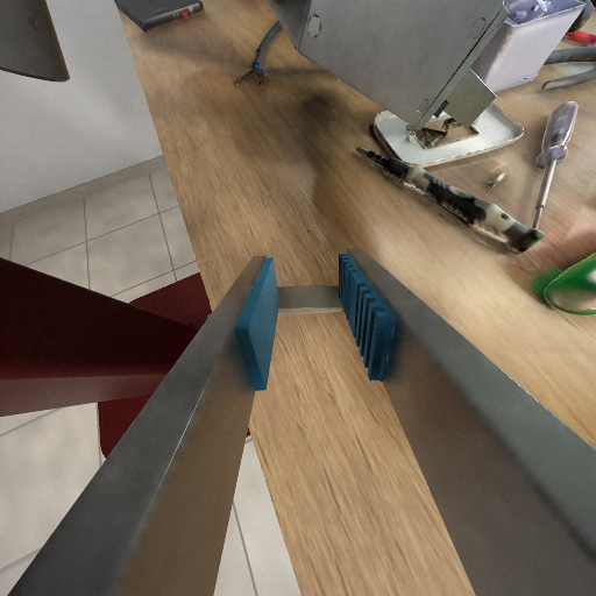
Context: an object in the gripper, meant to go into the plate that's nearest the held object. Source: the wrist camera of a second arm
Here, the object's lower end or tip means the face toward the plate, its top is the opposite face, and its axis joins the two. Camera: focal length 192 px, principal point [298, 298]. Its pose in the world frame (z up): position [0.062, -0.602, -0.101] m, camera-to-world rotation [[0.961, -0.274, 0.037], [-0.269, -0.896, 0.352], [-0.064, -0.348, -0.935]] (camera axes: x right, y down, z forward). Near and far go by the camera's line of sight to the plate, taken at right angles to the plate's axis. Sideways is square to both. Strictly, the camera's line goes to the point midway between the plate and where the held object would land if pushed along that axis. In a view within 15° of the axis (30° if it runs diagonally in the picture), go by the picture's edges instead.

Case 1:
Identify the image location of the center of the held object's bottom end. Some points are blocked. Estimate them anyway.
[454, 125]
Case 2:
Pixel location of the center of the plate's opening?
[445, 124]
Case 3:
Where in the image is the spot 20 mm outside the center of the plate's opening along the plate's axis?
[459, 98]
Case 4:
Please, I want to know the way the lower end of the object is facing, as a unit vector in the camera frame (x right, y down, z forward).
[0.22, 0.33, 0.92]
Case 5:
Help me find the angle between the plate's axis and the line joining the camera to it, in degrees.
64.4°
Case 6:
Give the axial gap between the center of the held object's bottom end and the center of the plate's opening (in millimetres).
9 mm
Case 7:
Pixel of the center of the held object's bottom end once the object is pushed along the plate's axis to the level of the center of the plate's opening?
[448, 136]
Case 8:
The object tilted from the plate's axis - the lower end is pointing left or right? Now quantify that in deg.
right, 7.5°
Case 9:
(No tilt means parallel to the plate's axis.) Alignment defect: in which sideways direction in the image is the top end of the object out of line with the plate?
Left
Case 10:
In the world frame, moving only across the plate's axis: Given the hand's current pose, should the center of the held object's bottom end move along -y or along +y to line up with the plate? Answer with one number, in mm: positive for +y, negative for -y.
+17
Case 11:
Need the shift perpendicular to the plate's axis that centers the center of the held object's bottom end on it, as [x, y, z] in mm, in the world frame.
[6.8, 17.5, 0.0]
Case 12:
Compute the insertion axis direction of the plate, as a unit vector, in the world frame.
[0.00, 0.00, -1.00]
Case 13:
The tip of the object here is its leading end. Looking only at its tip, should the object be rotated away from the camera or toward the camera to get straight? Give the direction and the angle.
Toward the camera, 5.4°
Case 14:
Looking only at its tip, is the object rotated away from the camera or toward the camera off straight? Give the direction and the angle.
Away from the camera, 5.4°
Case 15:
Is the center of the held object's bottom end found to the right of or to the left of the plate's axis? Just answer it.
right
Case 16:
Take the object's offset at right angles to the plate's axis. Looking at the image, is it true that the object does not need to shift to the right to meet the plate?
Yes
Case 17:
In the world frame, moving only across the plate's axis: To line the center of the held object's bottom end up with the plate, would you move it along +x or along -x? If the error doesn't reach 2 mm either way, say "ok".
+x
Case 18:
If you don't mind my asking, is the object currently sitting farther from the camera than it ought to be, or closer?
closer
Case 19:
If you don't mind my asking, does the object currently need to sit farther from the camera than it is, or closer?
farther
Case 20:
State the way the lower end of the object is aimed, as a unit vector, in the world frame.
[0.16, -0.03, -0.99]
